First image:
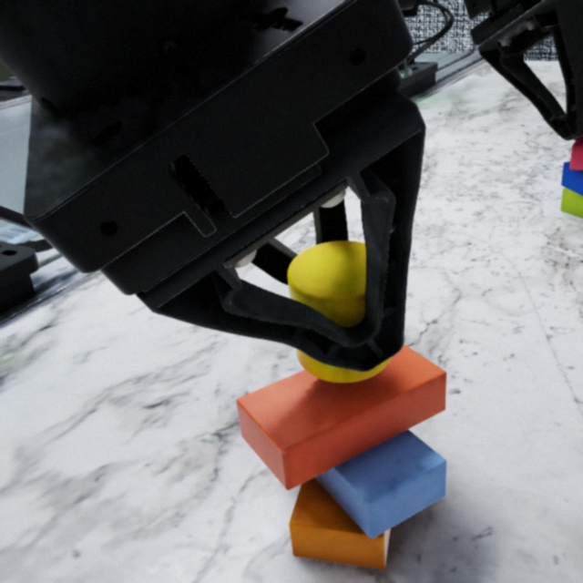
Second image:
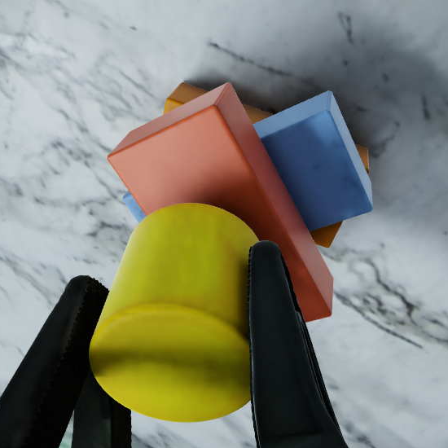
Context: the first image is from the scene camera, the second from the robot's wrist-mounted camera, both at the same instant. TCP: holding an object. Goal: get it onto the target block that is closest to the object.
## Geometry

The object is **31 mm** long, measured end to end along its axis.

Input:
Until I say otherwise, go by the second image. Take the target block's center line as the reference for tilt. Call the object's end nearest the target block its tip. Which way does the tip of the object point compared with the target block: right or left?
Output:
Left
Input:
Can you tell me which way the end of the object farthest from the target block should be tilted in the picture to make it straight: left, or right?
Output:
Left
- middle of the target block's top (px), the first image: (342, 385)
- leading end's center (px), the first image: (344, 350)
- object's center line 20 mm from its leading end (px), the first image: (341, 298)
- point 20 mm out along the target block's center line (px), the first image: (338, 330)
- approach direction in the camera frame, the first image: [0.09, 0.88, 0.47]
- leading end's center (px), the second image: (195, 259)
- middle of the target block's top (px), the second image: (224, 241)
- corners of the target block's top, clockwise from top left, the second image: (103, 157), (215, 102), (333, 317), (231, 342)
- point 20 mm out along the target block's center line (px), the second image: (204, 297)
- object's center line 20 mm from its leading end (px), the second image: (184, 325)
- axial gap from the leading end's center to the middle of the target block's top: 9.9 mm
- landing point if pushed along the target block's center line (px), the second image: (206, 233)
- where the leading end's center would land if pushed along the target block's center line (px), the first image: (345, 376)
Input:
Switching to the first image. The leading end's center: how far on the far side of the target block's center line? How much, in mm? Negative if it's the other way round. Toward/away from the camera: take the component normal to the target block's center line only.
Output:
4.5
